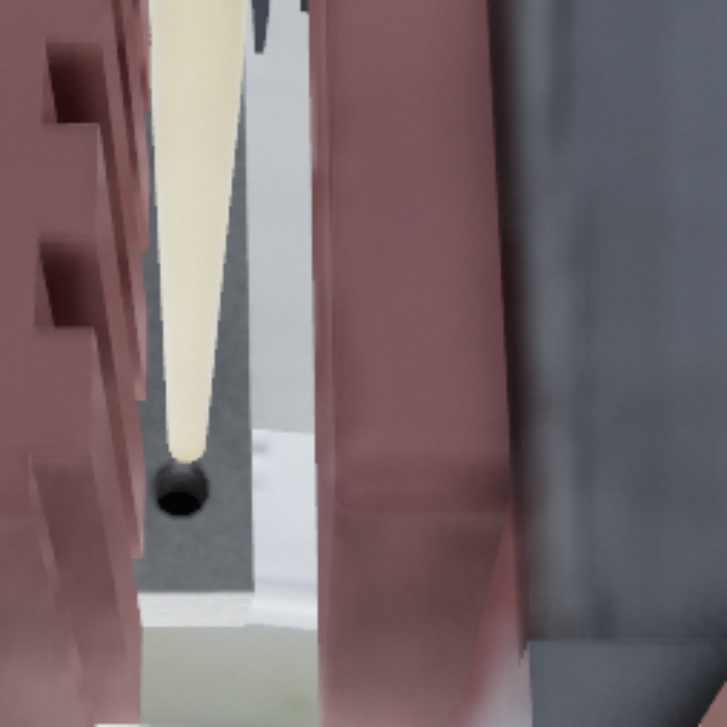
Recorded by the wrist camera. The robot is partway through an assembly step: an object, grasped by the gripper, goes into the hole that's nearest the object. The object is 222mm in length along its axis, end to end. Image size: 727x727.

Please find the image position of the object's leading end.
[186, 446]
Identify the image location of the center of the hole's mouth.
[180, 488]
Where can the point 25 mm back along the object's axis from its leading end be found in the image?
[188, 388]
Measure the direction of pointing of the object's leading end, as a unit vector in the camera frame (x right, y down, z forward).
[0.00, 0.37, 0.93]
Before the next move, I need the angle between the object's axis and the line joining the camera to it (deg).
13
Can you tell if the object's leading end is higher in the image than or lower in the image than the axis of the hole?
Higher
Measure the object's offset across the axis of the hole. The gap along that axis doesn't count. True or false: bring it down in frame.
True
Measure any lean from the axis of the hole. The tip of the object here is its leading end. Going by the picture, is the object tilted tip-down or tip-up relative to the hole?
tip-down
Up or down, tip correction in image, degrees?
Up 3°
